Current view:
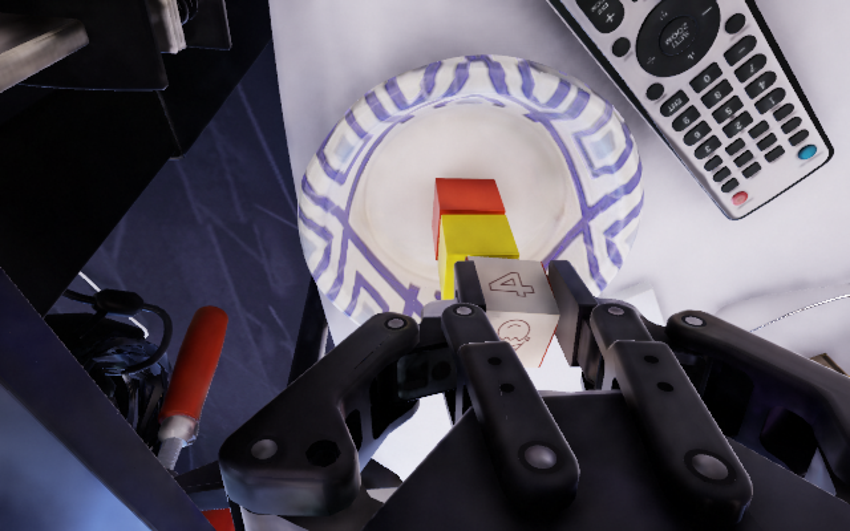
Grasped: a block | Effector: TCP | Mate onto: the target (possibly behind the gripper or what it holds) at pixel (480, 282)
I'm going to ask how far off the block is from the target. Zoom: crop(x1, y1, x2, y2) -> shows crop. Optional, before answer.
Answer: crop(390, 190, 580, 380)
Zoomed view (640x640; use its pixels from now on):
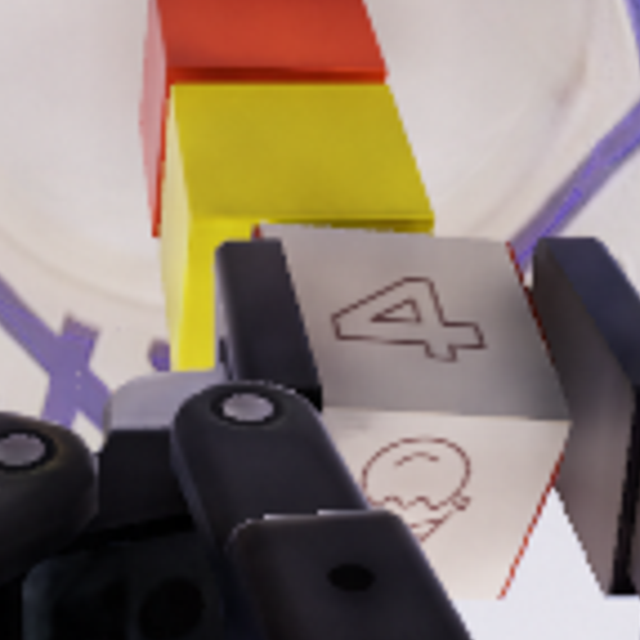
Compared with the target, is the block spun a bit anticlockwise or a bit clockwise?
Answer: clockwise
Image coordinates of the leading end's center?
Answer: [355, 323]
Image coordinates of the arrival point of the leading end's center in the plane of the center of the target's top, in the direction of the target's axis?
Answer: [344, 281]
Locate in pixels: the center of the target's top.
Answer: [301, 312]
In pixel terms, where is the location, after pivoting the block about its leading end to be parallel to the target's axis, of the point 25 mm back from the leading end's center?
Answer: [395, 483]
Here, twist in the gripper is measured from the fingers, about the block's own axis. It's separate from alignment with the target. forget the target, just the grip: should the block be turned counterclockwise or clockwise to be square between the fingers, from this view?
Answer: counterclockwise
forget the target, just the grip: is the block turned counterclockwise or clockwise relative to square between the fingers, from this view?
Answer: clockwise
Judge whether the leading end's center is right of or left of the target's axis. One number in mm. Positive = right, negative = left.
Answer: 6
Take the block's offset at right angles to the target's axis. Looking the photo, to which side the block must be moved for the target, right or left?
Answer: Left
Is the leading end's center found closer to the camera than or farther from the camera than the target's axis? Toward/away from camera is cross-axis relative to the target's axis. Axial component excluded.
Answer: Closer
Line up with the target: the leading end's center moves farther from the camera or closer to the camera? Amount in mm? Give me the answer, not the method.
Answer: Farther, 4 mm
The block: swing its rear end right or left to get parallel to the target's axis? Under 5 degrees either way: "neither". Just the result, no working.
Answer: neither
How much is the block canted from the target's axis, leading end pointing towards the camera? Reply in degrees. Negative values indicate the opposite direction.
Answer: -1
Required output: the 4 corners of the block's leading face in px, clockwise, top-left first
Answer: [251, 220], [510, 238], [447, 416], [211, 402]
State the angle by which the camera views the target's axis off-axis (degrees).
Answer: 43 degrees
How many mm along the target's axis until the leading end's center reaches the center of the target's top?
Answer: 8 mm
